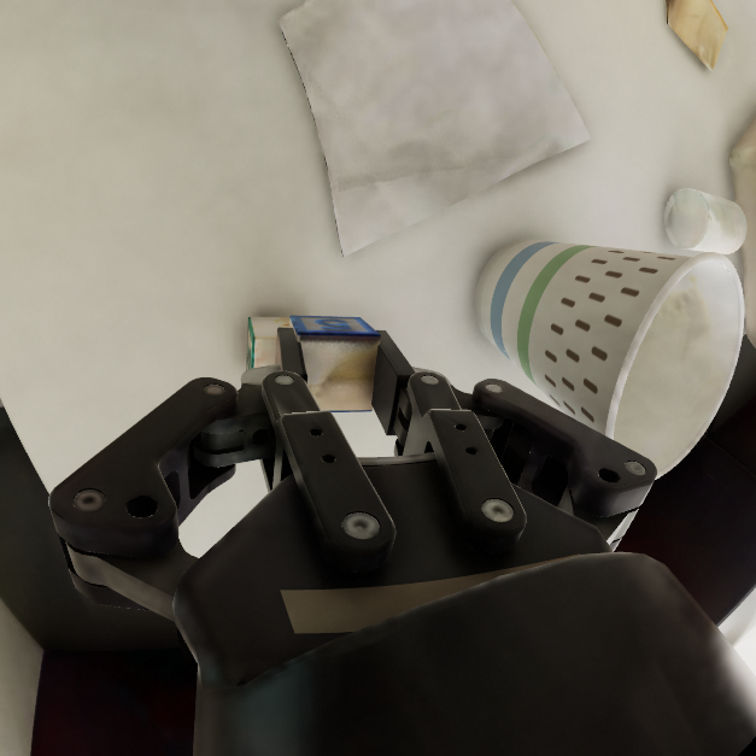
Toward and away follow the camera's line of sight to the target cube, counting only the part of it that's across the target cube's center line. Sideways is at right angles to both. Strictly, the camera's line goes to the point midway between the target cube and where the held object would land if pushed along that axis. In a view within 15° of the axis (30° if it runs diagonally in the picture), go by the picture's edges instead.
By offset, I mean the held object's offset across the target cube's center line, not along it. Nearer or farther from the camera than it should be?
nearer
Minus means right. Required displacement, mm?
16.8 mm
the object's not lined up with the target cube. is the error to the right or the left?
to the right
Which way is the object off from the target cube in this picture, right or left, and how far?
Right, 16.8 mm
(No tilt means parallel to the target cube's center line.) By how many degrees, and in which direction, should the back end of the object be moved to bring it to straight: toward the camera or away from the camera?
7°, away from the camera
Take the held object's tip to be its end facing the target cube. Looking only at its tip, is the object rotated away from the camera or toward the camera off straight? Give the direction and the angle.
Away from the camera, 7°
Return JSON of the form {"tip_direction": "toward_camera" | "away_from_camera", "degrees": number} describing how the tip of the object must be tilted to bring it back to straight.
{"tip_direction": "toward_camera", "degrees": 7}
